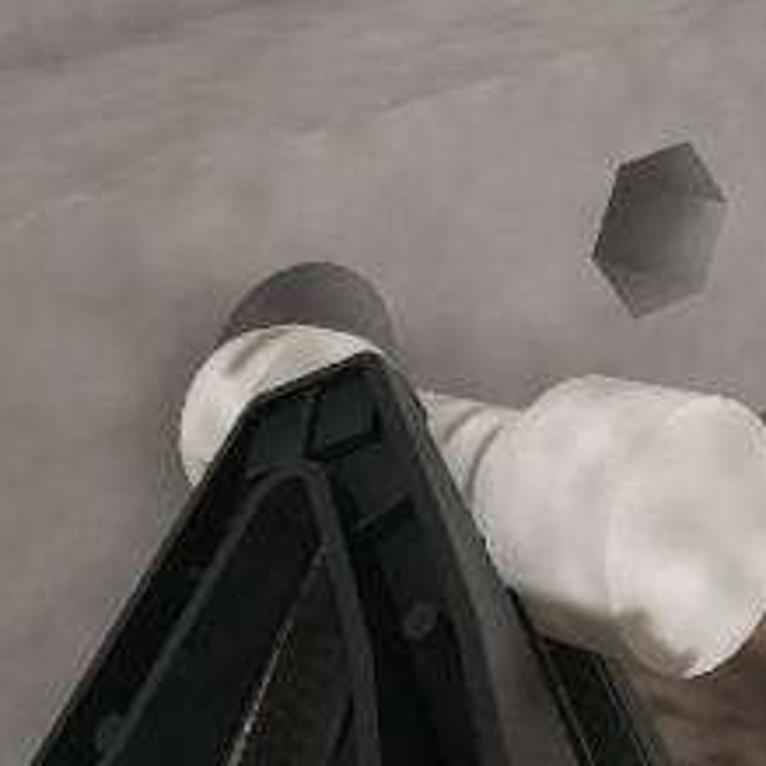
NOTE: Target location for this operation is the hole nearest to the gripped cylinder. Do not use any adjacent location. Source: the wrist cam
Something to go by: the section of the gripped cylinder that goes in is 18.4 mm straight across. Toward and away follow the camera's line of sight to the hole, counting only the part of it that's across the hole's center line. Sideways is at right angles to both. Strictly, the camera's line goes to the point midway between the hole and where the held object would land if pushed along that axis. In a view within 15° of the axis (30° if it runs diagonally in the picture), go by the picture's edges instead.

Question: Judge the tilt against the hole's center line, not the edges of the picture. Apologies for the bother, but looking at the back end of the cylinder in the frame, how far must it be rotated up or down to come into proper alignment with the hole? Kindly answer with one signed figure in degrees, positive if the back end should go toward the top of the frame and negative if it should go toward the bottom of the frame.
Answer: -8°
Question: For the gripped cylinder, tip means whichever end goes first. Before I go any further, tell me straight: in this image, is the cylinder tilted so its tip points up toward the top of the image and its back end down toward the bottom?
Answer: No
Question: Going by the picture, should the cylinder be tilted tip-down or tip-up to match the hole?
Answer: tip-up
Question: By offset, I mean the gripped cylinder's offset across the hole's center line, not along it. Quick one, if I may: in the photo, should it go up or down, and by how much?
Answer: Up, 6 mm
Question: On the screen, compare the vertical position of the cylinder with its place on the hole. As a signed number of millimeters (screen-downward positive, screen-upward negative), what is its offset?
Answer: +6 mm
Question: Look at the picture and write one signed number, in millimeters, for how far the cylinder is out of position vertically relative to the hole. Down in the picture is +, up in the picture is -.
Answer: +6 mm
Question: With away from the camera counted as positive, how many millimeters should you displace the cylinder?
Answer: 4 mm
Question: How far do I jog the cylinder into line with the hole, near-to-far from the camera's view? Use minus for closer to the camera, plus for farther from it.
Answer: +4 mm
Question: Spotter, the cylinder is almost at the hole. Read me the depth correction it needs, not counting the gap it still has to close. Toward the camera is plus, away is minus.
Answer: -4 mm
